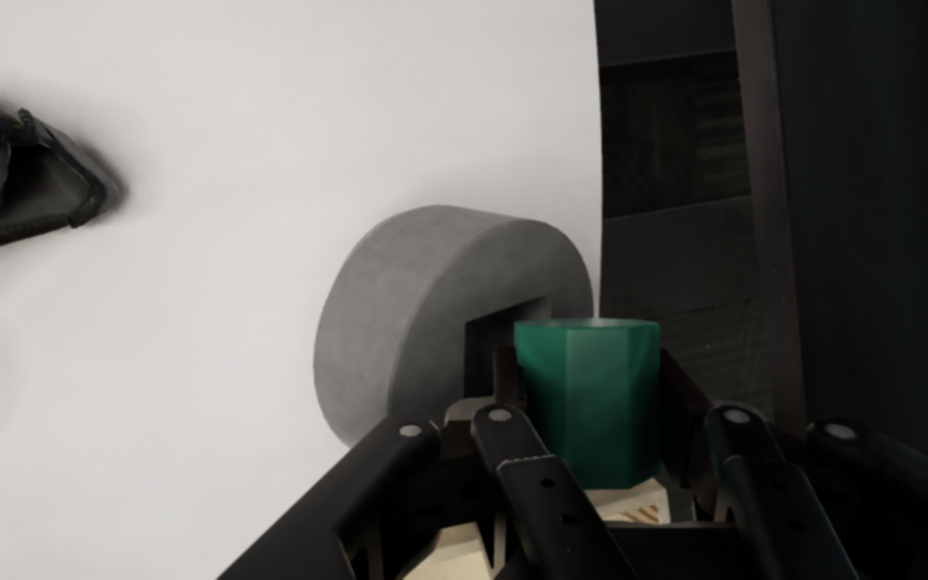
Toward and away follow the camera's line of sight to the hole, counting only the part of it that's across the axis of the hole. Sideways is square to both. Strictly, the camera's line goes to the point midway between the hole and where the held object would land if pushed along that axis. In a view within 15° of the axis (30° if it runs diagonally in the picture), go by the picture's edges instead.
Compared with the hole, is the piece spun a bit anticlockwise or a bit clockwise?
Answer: clockwise
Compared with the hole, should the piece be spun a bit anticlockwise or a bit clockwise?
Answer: anticlockwise
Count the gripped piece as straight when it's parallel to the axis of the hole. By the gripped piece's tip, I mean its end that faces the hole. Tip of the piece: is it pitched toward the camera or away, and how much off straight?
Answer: Away, 6°
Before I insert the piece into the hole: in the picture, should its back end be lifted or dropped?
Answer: Dropped
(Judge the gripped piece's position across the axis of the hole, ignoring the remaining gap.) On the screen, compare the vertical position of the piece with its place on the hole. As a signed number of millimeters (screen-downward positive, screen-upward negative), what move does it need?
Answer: -2 mm
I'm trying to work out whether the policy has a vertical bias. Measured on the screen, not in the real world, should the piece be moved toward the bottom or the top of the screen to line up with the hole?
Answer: Top
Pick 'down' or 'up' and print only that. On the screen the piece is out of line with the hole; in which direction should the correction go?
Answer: up
